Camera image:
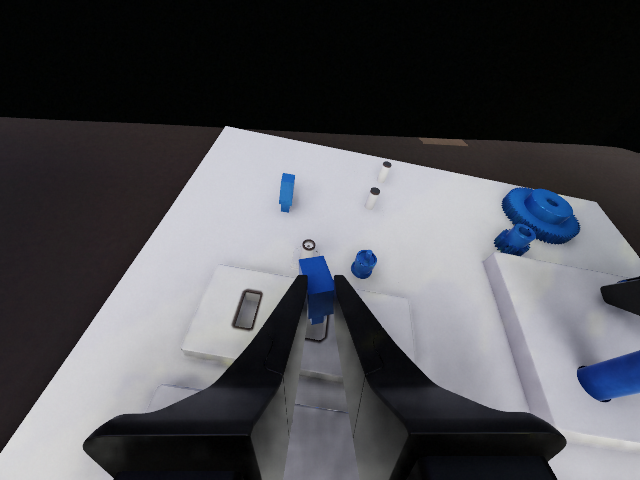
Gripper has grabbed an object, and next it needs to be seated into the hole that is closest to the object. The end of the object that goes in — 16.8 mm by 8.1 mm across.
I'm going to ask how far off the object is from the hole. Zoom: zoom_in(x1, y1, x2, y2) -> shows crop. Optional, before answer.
zoom_in(250, 250, 350, 350)
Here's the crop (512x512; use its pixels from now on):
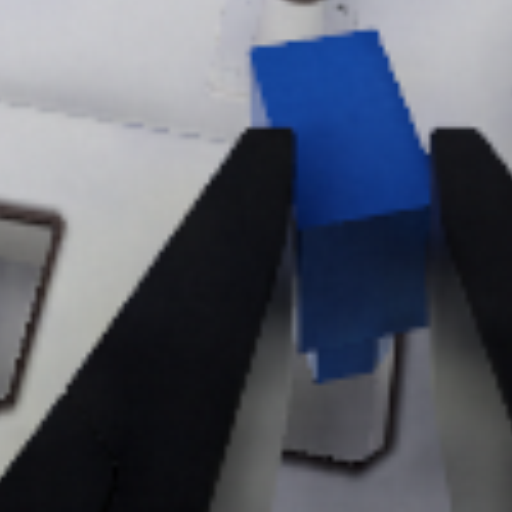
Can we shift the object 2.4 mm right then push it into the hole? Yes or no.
No. Swing the object's tail end 10° right and 8° closer to the camera, pivoting on its leading end. Twist it 20° clockwise, as seen from its tail end. Then make that move, and guide it straight in.
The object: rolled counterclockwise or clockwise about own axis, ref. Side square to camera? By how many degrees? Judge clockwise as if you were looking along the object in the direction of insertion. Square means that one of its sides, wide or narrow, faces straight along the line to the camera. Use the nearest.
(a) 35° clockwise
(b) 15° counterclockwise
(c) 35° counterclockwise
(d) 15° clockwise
b
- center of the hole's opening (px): (340, 363)
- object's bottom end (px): (335, 302)
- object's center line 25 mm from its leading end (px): (339, 130)
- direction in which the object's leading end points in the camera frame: [-0.03, 0.76, 0.65]
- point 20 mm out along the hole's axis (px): (370, 279)
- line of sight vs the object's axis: 35°
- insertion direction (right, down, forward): [-0.15, 0.62, 0.77]
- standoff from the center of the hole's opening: 13.9 mm
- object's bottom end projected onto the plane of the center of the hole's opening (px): (317, 359)
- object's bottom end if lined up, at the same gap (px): (360, 306)
